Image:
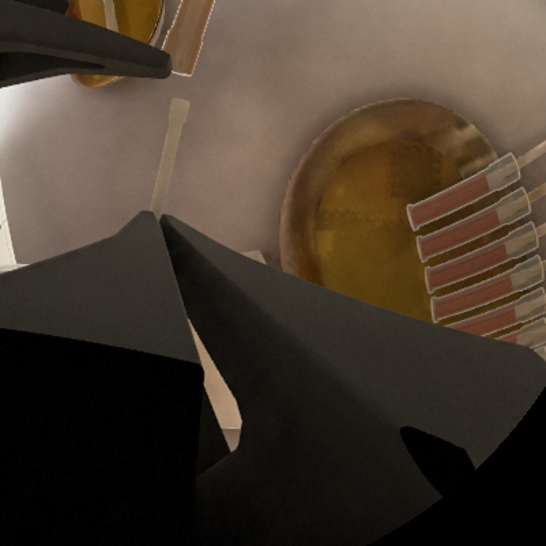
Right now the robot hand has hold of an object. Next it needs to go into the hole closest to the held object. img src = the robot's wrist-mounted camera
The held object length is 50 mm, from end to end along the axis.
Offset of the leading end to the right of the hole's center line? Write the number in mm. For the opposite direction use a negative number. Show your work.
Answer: Leading end at (181, 98), hole at (174, 69)
Gap along the axis ≈ 6.8 mm
Pushed straight in, it lands at (189, 71)
Its miss has a component of 15.4 px right
Scale that way ≈ 4.16 px/mm
Offset = 15.4 / 4.16 = 3.7 mm
So: 3.7
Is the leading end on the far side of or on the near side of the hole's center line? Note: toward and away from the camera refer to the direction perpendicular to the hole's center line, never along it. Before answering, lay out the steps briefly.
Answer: Leading end at (181, 98), hole at (174, 69)
Gap along the axis ≈ 6.8 mm
Pushed straight in, it lands at (189, 71)
Its miss has a component of 2.3 px to the near side
Scale that way ≈ 0.68 px/mm
Offset = 2.3 / 0.68 = 3.4 mm
So: near side
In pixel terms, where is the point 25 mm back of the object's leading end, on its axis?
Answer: (158, 198)
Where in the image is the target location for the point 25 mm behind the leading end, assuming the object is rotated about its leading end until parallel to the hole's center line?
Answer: (151, 199)
